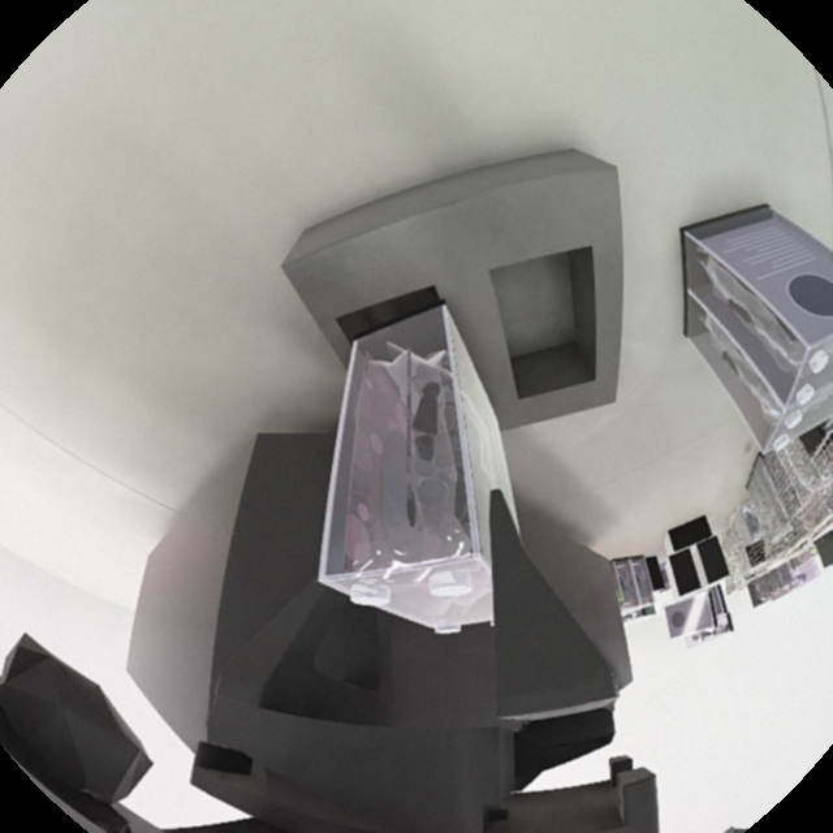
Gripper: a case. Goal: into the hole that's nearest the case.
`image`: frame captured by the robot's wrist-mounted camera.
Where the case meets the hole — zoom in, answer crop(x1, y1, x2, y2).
crop(180, 220, 700, 740)
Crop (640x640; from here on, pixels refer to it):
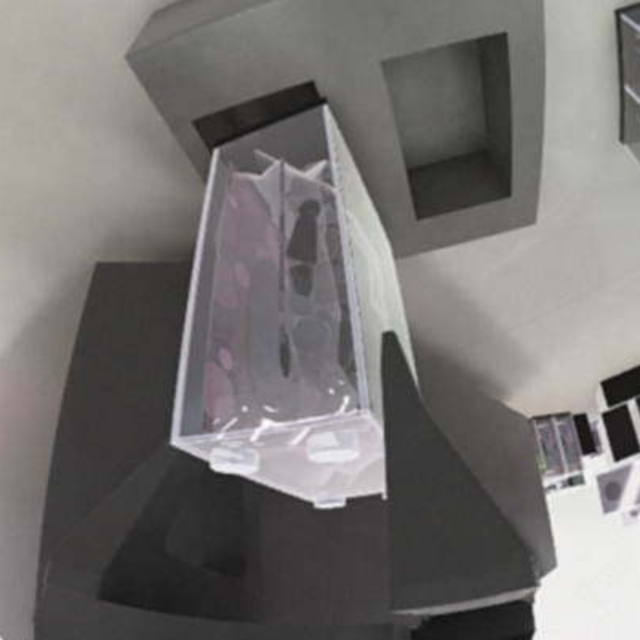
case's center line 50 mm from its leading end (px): (319, 289)

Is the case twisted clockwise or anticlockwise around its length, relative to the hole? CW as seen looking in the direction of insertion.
anticlockwise

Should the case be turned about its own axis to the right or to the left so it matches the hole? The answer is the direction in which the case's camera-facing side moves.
right

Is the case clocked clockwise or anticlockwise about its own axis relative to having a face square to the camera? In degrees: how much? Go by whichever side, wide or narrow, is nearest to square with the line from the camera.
anticlockwise, 19.3°
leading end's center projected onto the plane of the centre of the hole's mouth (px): (311, 190)

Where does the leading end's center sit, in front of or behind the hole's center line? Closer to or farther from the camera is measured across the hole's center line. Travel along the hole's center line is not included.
behind
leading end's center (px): (312, 195)
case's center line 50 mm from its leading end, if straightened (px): (320, 292)
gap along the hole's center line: 0.003 m
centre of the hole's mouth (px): (289, 182)

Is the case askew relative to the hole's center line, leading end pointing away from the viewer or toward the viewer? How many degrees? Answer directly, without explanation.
away, 1.9°

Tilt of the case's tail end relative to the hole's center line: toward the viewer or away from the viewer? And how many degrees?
toward, 1.9°
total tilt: 1.9°
